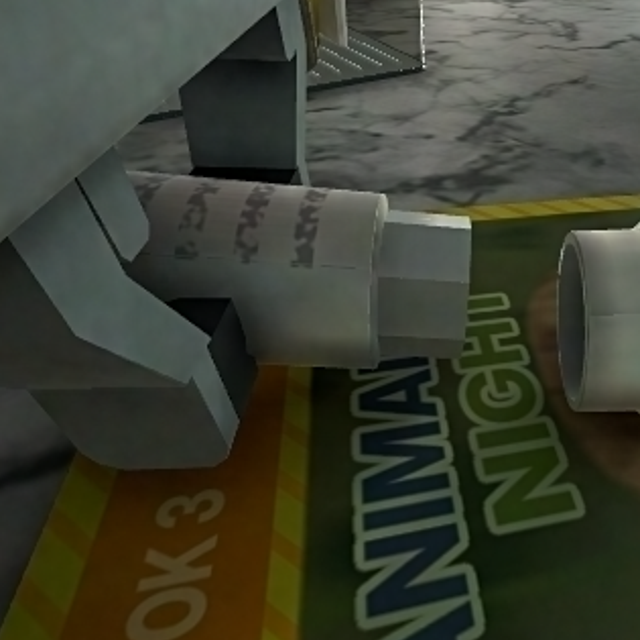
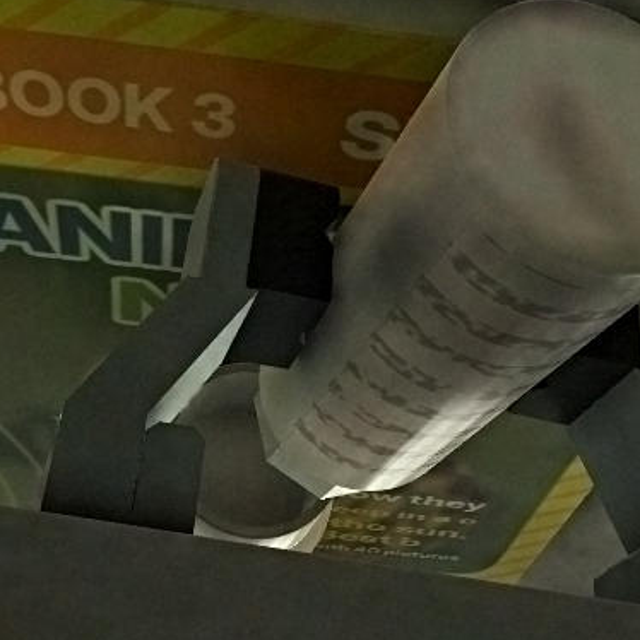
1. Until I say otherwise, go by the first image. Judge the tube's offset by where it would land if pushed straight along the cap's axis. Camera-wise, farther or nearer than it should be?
Farther
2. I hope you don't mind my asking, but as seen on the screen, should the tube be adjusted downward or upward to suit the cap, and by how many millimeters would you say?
Downward, 5.9 mm
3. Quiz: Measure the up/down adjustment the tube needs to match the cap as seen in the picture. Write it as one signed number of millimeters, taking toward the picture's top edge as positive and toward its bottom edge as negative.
-5.9 mm
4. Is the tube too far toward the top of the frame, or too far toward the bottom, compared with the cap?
Too far toward the top
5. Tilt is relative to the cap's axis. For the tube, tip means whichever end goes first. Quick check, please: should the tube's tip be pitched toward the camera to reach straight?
Yes
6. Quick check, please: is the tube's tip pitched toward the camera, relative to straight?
No
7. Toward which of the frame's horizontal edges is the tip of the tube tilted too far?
Toward the bottom edge
